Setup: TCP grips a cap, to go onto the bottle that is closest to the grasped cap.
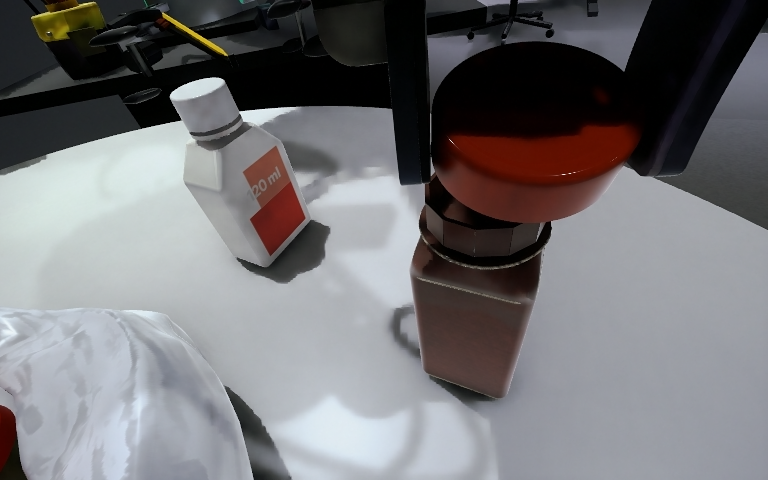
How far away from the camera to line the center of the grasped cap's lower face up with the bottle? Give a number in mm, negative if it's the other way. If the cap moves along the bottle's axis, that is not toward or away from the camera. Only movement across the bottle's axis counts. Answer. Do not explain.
6.9
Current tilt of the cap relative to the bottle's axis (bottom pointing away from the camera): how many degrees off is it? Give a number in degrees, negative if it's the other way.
15.7
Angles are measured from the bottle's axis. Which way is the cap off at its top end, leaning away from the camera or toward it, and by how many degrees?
Toward the camera, 15.7°
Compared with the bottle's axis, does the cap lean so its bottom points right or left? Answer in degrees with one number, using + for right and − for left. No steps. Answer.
-4.0
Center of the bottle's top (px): (484,187)
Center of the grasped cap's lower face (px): (519,148)
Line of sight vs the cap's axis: 44.0 degrees
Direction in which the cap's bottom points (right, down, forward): [0.15, 0.48, 0.87]
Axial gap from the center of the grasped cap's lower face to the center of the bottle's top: 18.0 mm
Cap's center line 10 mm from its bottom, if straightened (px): (525,109)
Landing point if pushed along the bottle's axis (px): (510,203)
